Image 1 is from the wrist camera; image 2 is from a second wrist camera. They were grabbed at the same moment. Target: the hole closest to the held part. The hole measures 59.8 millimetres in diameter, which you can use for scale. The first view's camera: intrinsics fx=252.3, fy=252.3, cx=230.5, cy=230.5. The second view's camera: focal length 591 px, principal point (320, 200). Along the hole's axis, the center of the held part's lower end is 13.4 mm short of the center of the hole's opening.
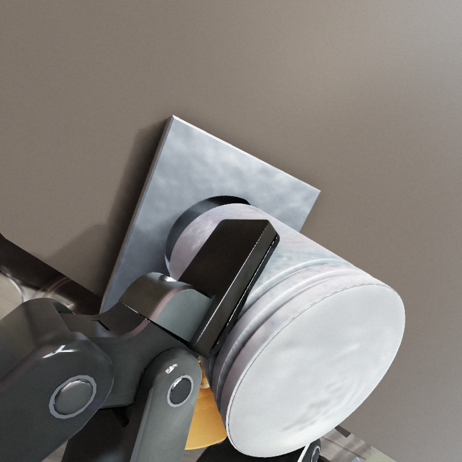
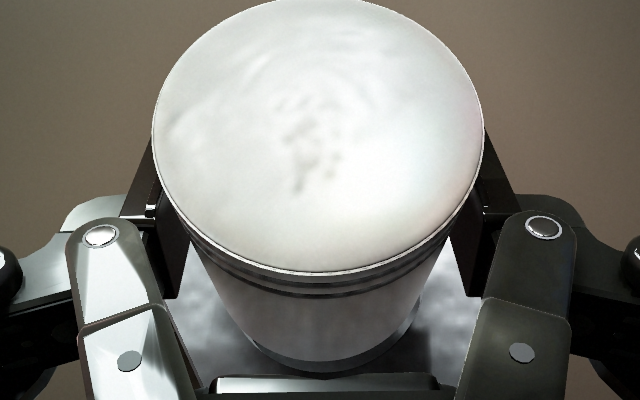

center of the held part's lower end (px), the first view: (229, 260)
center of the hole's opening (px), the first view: (221, 249)
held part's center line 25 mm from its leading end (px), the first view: (252, 288)
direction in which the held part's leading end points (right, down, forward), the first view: [-0.40, -0.37, 0.84]
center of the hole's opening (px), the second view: (324, 269)
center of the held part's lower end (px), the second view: (319, 255)
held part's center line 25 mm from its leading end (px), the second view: (318, 217)
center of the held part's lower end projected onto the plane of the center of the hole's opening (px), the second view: (323, 268)
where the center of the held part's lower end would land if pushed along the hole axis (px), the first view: (221, 249)
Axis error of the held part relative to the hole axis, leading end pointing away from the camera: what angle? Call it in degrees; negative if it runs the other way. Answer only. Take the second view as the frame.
-2
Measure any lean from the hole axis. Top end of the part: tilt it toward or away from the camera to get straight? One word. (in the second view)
toward
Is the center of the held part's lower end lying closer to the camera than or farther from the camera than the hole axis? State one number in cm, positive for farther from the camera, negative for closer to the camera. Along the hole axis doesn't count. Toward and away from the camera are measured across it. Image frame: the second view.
0.02
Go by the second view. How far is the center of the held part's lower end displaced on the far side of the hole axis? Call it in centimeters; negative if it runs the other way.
0.02
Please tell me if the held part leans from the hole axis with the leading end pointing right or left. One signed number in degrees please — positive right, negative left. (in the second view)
-5
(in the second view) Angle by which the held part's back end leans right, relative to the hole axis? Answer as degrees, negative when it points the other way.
5
